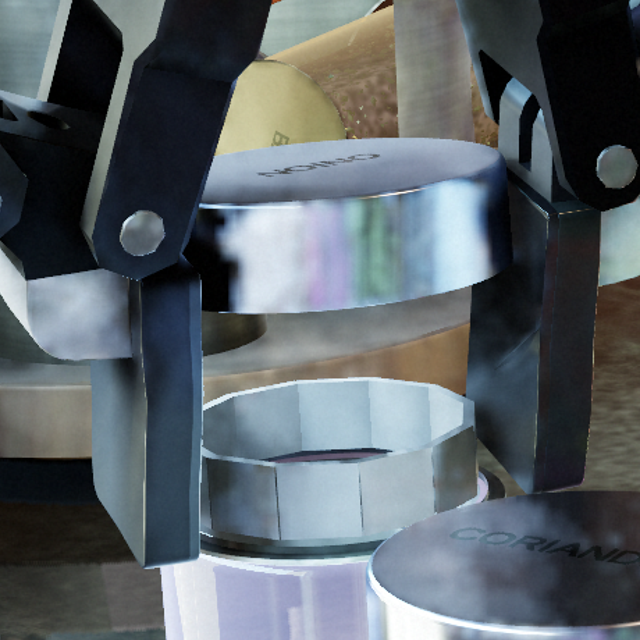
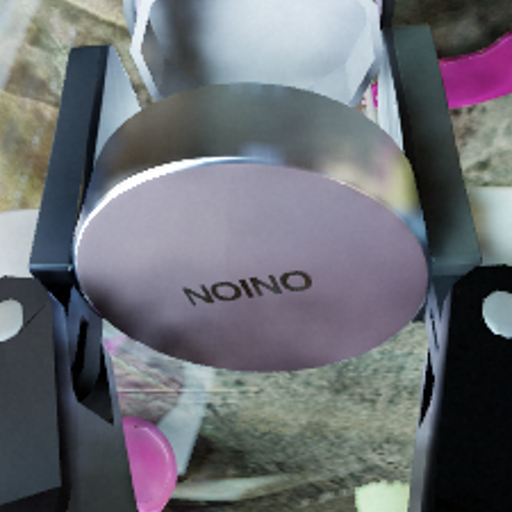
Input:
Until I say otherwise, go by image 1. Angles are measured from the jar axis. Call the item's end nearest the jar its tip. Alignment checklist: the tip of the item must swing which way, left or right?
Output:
left
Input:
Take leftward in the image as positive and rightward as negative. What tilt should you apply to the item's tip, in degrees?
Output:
1.5°
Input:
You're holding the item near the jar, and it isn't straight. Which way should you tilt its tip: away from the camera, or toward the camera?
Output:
away
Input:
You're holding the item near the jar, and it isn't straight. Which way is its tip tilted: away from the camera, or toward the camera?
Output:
toward
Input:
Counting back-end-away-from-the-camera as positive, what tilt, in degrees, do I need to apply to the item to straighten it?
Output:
-2.6 degrees
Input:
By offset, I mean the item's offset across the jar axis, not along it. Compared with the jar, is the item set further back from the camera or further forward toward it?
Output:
Further forward
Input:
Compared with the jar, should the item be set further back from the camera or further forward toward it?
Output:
Further back
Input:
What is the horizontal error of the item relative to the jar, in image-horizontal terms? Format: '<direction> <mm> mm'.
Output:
right 1.6 mm
